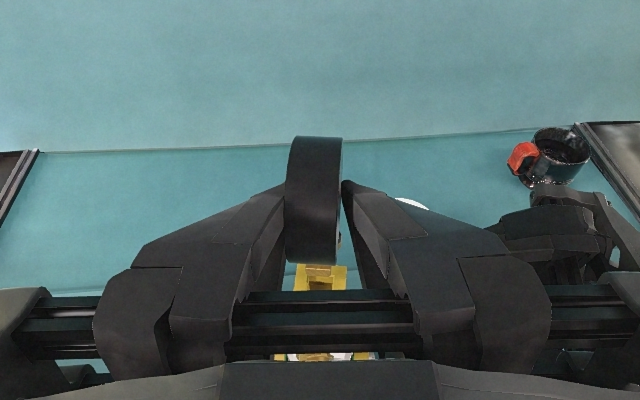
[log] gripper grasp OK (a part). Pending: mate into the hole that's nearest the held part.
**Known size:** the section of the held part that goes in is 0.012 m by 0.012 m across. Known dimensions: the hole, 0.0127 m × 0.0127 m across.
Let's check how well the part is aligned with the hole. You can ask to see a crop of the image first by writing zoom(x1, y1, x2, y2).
zoom(250, 200, 390, 340)
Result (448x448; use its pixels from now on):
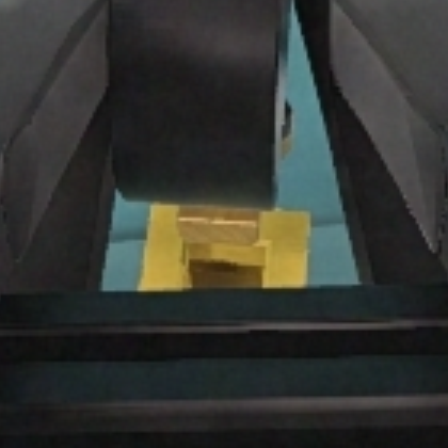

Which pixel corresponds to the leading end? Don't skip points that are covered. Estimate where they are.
(222, 215)

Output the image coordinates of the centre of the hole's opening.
(223, 275)

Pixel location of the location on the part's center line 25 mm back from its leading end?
(218, 121)

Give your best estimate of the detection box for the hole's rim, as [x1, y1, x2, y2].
[177, 235, 267, 318]

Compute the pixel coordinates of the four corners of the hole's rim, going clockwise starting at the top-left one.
(187, 235), (267, 242), (261, 318), (177, 309)

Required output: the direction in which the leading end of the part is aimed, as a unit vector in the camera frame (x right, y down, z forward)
[0.02, 0.65, 0.76]

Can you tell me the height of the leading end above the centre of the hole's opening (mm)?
12 mm

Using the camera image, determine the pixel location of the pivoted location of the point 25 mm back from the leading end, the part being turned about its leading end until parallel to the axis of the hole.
(223, 124)

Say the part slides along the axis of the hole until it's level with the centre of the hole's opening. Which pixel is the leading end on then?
(222, 253)

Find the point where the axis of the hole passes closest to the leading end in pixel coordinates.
(223, 238)

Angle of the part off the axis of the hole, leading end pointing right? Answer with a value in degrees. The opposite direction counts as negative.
1.4

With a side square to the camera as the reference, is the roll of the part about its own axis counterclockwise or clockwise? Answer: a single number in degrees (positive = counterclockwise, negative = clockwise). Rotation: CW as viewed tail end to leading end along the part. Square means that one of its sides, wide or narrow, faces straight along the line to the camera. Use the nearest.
-7.2

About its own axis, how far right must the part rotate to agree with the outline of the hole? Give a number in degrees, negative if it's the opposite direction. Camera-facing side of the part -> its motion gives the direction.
-0.7

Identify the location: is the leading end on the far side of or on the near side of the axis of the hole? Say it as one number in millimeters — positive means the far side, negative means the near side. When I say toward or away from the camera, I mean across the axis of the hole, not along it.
4
